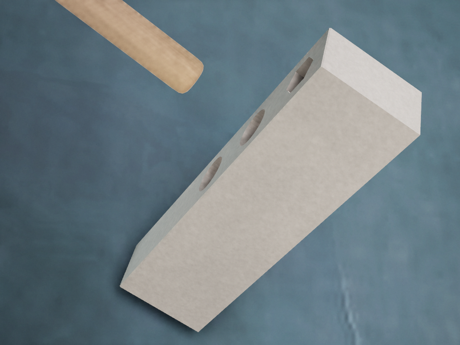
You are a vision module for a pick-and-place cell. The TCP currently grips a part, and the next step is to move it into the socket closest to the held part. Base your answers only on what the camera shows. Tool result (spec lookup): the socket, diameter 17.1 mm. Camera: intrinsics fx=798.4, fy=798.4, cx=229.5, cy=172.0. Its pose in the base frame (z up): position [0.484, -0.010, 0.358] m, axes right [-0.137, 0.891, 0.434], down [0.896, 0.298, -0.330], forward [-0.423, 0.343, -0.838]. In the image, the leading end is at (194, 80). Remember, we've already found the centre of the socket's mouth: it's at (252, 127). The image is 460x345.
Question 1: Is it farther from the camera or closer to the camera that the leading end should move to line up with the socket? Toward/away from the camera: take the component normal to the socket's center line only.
farther
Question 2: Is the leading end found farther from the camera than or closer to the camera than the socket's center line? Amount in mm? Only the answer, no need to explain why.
closer, 5.4 mm
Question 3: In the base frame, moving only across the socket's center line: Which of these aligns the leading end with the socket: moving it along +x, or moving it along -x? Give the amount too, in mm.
-x, 0.7 mm
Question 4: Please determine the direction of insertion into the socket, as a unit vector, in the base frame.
[0.27, 0.96, 0.00]
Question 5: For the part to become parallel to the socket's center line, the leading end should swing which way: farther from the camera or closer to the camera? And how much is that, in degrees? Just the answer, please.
closer, 1°
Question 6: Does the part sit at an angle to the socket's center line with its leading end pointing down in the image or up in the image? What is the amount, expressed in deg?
down, 4°
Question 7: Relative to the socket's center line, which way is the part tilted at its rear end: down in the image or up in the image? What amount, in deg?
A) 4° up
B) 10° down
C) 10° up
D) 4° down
A
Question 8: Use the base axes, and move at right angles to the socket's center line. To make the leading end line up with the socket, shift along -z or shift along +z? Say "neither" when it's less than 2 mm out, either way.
-z
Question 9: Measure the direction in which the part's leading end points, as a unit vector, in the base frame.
[0.30, 0.95, -0.06]
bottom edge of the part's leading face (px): (183, 95)
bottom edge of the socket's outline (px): (240, 145)
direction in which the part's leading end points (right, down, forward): [0.78, 0.57, 0.25]
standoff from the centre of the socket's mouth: 29.7 mm
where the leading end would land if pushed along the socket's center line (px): (258, 123)
